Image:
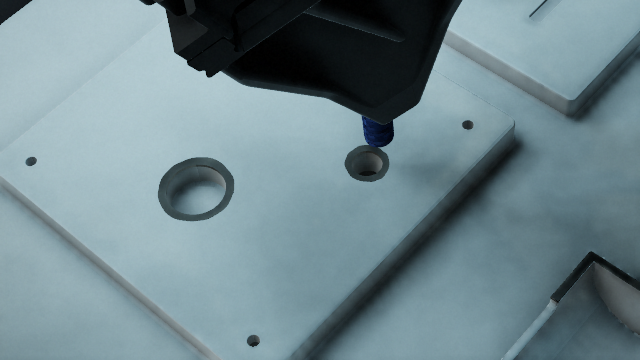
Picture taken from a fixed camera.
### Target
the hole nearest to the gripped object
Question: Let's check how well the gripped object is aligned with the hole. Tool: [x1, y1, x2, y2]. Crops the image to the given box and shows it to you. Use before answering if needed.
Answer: [330, 90, 430, 190]
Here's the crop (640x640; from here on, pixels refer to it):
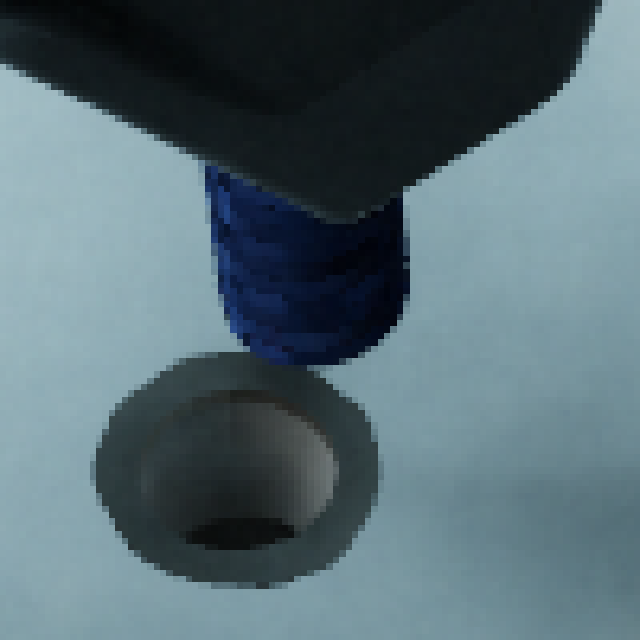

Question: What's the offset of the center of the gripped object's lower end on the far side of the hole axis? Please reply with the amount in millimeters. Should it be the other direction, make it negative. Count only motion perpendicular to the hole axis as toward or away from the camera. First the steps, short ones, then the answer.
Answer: Bottom at (314, 290), hole at (237, 469)
Gap along the axis ≈ 12.3 mm
Pushed straight in, it lands at (321, 457)
Its miss has a component of 7.9 px further from the camera
Scale that way ≈ 18.29 px/mm
Offset = 7.9 / 18.29 = 0.4 mm
Final answer: 0.4

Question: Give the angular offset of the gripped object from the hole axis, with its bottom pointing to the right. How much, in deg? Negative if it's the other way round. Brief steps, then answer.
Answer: Bottom at (314, 290)
10 mm back along its center line: (298, 153)
If it were straight, that would be at (308, 147)
The difference has a component of 10.5 px to the left
At about 23.87 px/mm, that's 10.5 / 23.87 = 0.4 mm
Its back end leans asin(0.4 / 10) = 2° that way, so its bottom points to the right
Final answer: 2

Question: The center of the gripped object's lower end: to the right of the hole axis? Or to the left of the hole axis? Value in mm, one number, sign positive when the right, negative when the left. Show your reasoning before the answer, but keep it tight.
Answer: Bottom at (314, 290), hole at (237, 469)
Gap along the axis ≈ 12.3 mm
Pushed straight in, it lands at (321, 457)
Its miss has a component of 85.0 px to the right
Scale that way ≈ 22.52 px/mm
Offset = 85.0 / 22.52 = 3.8 mm
Final answer: 3.8
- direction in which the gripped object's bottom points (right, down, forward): [0.11, 0.54, 0.83]
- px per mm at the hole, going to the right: 22.5
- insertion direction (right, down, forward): [0.07, 0.57, 0.82]
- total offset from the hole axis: 3.8 mm
